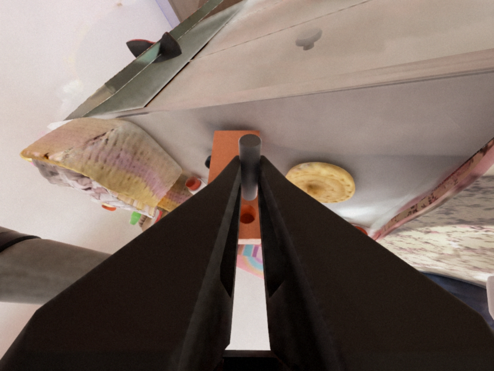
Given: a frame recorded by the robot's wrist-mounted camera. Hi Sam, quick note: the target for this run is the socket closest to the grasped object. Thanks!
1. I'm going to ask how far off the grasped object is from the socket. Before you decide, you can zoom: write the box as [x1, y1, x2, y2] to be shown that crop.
[210, 150, 310, 250]
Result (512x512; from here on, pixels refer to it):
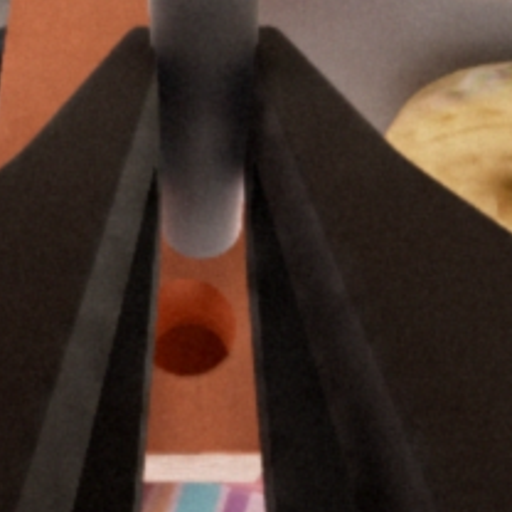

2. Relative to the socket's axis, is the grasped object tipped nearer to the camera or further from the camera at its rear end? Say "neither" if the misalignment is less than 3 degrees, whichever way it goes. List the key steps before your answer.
Leading end at (200, 230)
30 mm back along its center line: (203, 69)
If it were straight, that would be at (200, 113)
The difference has a component of 46.7 px further from the camera
At about 8.76 px/mm, that's 46.7 / 8.76 = 5.3 mm
Its rear end leans asin(5.3 / 30) = 10° that way, so its leading end points nearer to the camera
Answer: Further

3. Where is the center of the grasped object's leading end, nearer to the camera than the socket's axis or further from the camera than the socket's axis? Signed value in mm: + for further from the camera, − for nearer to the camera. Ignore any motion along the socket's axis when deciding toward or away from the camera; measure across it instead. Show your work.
Leading end at (200, 230), socket at (187, 326)
Gap along the axis ≈ 23.9 mm
Pushed straight in, it lands at (200, 286)
Its miss has a component of 39.0 px further from the camera
Scale that way ≈ 6.23 px/mm
Offset = 39.0 / 6.23 = 6.3 mm
Answer: 6.3
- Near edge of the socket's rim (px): (188, 376)
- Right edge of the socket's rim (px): (236, 324)
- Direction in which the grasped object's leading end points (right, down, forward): [0.00, 0.58, 0.81]
